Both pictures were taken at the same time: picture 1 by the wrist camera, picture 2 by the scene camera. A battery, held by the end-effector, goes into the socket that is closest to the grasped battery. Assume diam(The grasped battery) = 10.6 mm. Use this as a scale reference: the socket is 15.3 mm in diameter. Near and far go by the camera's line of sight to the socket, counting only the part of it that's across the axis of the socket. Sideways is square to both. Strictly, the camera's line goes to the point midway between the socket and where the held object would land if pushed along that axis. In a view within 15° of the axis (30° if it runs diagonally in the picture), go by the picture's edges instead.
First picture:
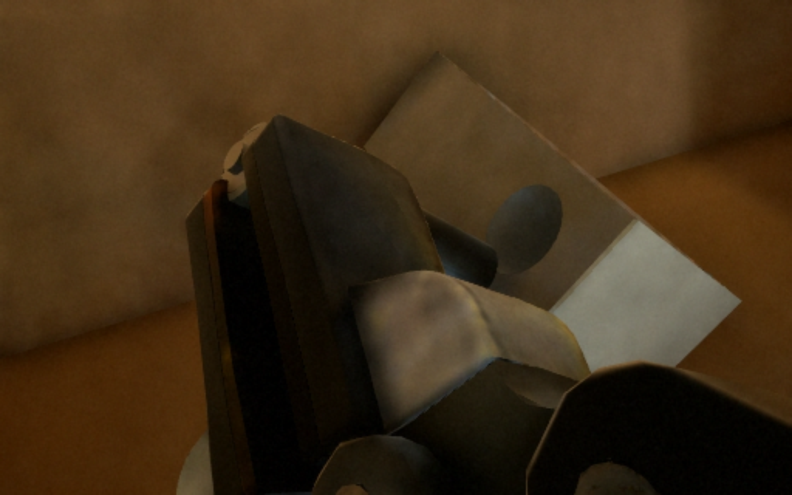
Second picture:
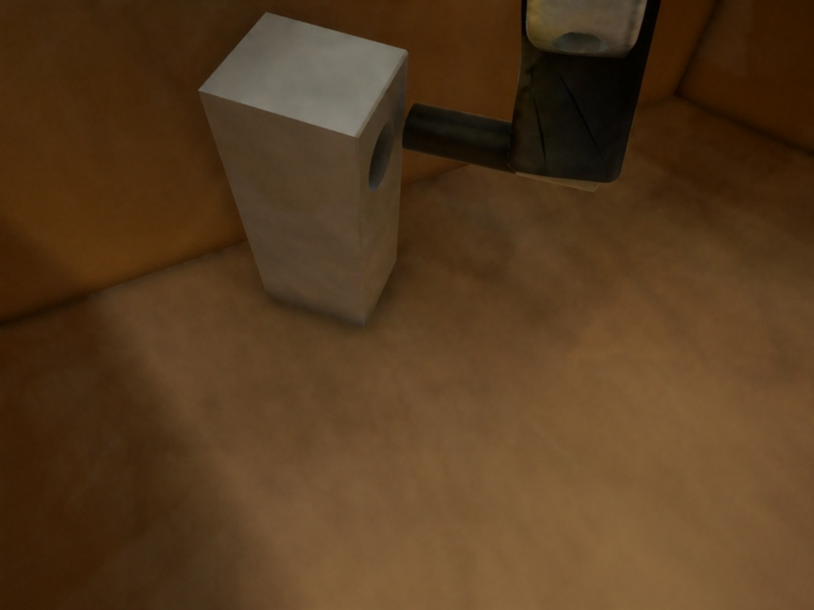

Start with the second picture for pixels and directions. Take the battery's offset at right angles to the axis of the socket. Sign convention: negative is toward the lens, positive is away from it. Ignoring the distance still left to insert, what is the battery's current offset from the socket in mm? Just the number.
6.5
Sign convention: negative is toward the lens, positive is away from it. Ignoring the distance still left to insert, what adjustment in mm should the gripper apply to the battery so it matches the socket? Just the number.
-6.5
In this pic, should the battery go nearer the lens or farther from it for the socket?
Nearer
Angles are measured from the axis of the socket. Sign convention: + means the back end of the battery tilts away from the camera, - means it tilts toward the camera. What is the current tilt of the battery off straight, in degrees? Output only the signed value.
-3
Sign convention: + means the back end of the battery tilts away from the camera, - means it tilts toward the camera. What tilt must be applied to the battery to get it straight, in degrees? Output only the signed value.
+3
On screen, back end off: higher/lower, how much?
Higher, 3°
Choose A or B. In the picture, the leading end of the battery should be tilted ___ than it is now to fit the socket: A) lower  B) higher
B
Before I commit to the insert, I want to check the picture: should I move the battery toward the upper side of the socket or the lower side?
Move it toward the lower side in the picture.
